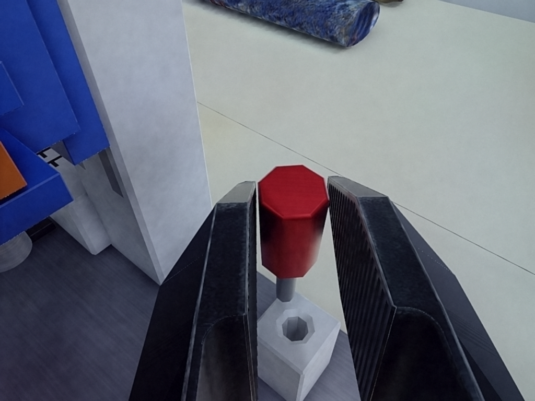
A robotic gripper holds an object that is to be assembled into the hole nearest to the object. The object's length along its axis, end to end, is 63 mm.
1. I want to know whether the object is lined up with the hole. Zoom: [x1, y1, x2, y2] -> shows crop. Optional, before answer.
[210, 230, 350, 370]
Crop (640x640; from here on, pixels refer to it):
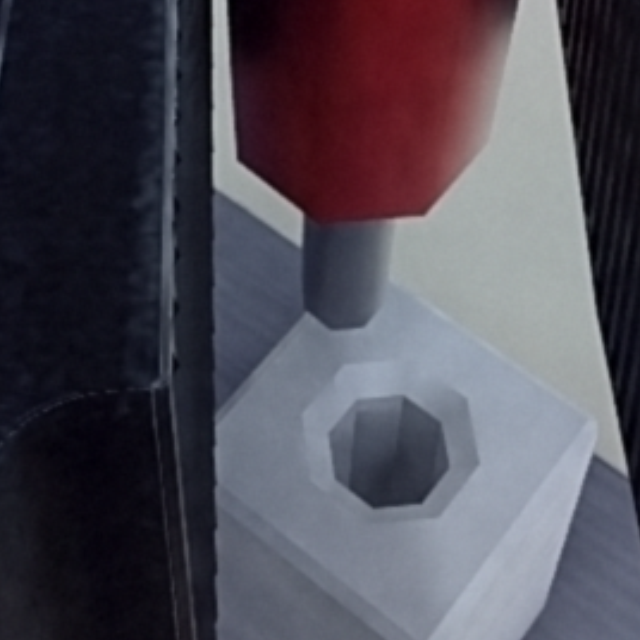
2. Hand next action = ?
Swing the object's top 8.1 degrees farther from the camera, pivoting on its leading end. Move the object 0.46 cm right and 0.56 cm closer to the camera. Then guide it straight in.
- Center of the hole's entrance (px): x=389, y=438
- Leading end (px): x=341, y=314
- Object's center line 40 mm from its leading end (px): x=361, y=56
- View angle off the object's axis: 21.3 degrees
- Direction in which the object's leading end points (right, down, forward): [0.01, 0.58, 0.81]
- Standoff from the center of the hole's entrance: 0.78 cm
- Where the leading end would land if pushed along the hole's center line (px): x=337, y=364
